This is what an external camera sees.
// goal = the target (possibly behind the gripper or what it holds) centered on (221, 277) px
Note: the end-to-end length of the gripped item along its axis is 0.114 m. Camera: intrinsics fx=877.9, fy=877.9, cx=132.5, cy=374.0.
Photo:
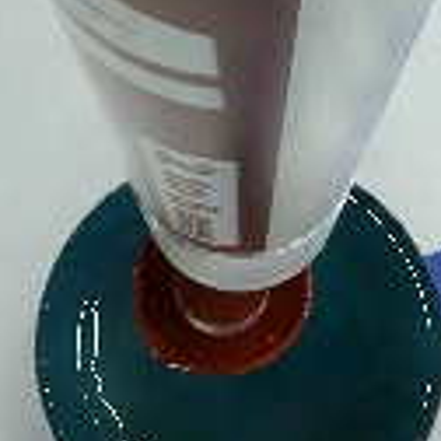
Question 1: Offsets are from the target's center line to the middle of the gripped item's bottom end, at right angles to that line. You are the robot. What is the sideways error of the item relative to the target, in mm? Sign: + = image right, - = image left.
+1.9 mm

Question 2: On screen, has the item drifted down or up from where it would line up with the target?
Up

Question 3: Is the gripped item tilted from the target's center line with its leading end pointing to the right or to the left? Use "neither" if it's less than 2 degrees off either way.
neither

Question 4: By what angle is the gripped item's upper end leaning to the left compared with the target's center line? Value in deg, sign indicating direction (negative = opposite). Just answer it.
1
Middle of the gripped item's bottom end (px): (241, 198)
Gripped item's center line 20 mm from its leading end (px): (240, 128)
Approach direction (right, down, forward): [0.11, 0.04, 0.99]
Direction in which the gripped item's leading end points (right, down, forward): [0.12, 0.05, 0.99]

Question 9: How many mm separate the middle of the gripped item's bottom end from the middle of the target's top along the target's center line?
Hard to tell when looking along the axis: probably 0 to 5 mm. A look from the side would help.
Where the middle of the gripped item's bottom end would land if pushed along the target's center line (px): (240, 202)
